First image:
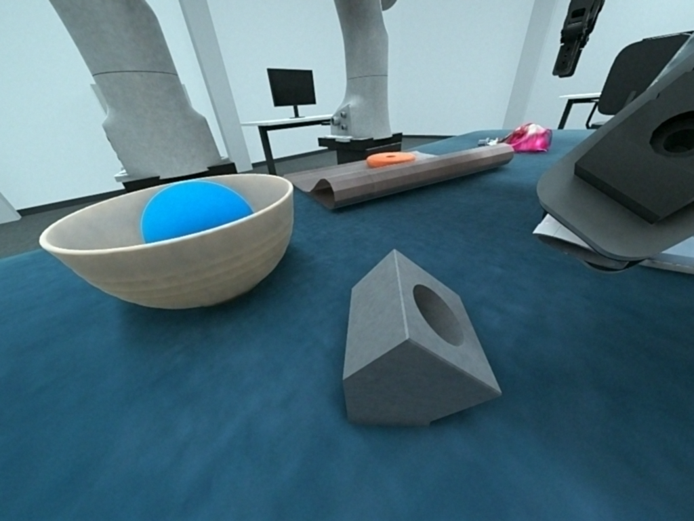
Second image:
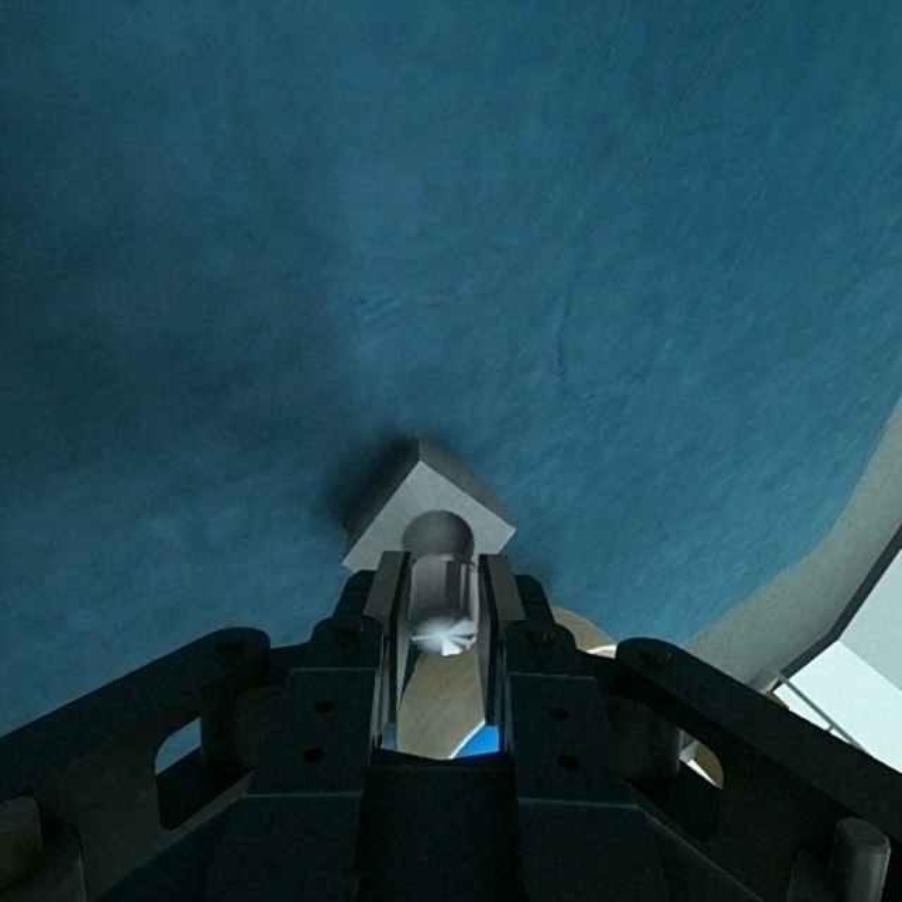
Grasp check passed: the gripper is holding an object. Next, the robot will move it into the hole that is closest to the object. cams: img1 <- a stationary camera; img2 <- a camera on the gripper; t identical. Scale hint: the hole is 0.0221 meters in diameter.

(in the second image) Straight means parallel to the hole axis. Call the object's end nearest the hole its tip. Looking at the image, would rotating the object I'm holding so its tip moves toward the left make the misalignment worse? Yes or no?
No

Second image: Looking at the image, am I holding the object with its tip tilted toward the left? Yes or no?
No
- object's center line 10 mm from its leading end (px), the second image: (443, 608)
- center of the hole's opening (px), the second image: (437, 545)

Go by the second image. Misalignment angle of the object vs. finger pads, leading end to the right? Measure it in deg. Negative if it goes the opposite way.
1
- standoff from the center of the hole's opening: 36.0 mm

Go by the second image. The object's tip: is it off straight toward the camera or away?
Toward, by 22°.

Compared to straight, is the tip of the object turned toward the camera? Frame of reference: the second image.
Yes
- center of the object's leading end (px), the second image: (445, 577)
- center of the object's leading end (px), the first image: (572, 250)

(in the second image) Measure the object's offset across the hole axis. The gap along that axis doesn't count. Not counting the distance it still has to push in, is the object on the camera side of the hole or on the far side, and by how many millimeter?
On the camera side, 4.6 mm.

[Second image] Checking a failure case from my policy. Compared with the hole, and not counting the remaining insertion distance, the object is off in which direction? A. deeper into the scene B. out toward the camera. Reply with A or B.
B
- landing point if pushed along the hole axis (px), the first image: (446, 326)
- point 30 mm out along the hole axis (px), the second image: (442, 585)
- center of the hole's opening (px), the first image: (438, 312)
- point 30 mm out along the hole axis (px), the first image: (531, 251)
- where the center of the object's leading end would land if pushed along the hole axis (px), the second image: (439, 530)
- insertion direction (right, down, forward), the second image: [-0.05, -0.20, 0.98]

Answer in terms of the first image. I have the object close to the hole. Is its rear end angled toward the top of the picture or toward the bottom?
Top

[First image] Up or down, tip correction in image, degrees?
Up 22°
